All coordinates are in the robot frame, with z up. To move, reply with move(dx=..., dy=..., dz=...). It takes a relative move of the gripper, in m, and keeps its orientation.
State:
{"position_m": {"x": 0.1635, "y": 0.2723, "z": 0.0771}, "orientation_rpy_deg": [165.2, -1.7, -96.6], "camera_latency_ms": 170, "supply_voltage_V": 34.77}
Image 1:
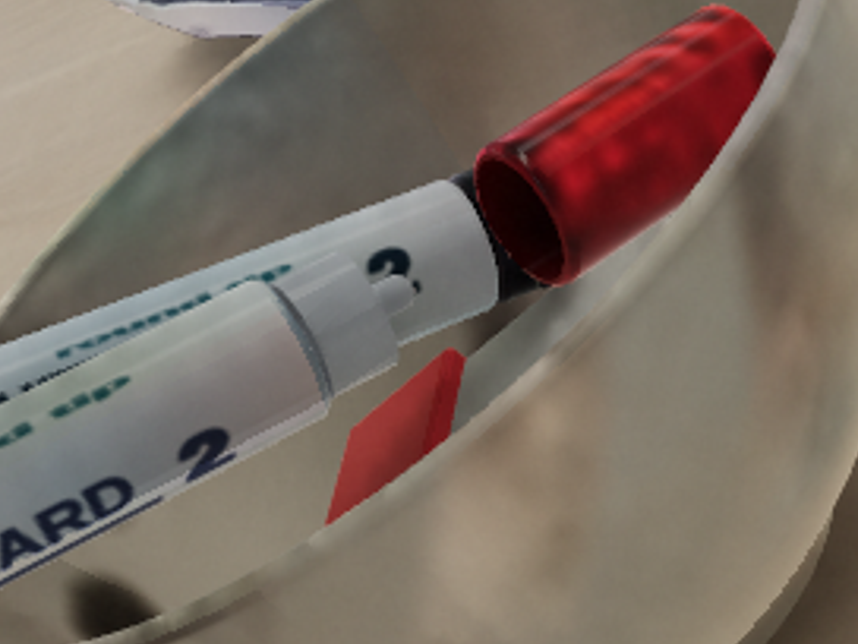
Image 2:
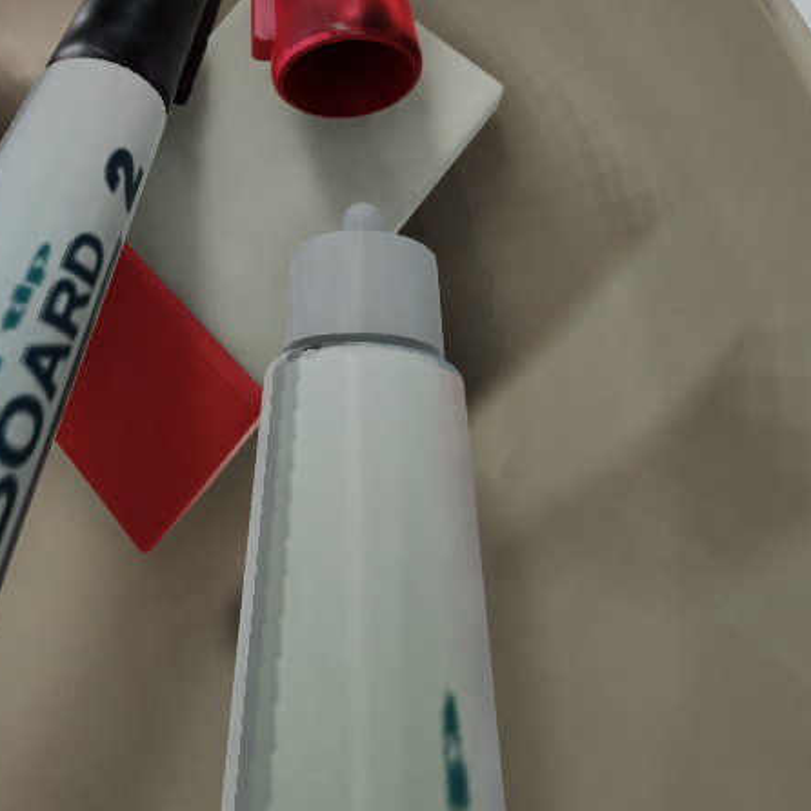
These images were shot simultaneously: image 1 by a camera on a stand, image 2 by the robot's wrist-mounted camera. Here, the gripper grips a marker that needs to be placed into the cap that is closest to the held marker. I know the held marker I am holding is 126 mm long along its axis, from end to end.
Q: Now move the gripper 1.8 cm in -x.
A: move(dx=-0.0180, dy=0.0000, dz=0.0000)
